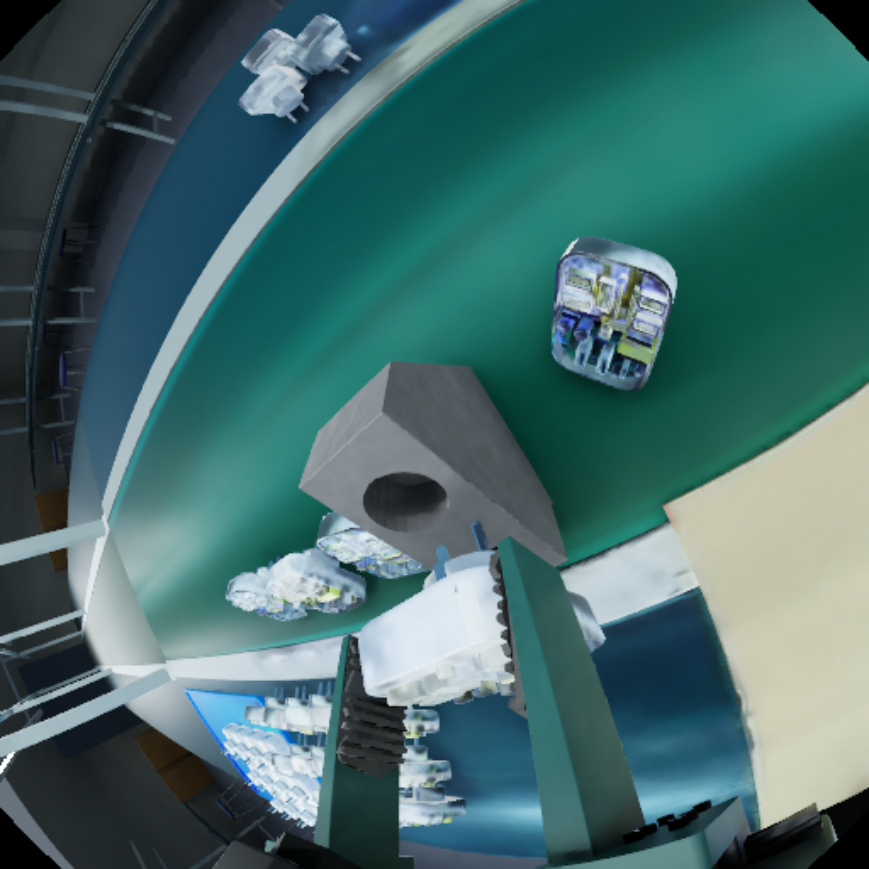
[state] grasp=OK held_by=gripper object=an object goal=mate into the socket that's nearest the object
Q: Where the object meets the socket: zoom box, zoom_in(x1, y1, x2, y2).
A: zoom_in(240, 390, 620, 770)
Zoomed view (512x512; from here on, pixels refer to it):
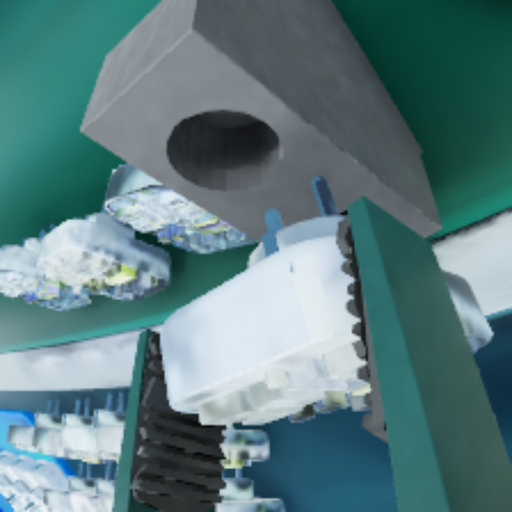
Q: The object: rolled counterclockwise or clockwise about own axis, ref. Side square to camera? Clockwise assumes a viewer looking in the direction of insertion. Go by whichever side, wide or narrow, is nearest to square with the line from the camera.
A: Counterclockwise
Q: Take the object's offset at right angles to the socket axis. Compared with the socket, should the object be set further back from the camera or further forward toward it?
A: Further back
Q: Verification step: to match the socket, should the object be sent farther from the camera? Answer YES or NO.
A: YES
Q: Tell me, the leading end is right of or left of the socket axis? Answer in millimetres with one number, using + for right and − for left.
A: 22.0
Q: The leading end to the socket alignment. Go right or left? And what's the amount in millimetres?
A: Left, 22.0 mm
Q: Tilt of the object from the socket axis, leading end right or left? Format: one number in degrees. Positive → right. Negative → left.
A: -11
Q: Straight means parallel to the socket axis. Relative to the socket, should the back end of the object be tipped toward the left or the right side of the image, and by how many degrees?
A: Toward the left side, 11 degrees
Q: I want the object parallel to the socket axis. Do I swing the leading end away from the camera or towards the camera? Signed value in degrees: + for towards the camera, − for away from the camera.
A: -6
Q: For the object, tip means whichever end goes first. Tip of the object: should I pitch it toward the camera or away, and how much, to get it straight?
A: Away, 6°
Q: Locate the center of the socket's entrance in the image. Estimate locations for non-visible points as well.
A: (224, 153)
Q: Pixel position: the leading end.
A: (293, 194)
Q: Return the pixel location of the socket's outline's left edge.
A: (165, 153)
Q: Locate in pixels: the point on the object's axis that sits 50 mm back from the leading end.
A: (341, 349)
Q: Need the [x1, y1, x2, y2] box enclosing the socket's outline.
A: [166, 109, 283, 191]
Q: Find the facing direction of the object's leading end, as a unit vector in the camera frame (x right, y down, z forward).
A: [-0.21, -0.65, 0.73]
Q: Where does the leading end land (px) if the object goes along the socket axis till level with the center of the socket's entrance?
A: (289, 139)
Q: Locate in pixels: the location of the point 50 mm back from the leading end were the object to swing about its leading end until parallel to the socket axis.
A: (304, 348)
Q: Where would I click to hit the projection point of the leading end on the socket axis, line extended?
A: (221, 208)
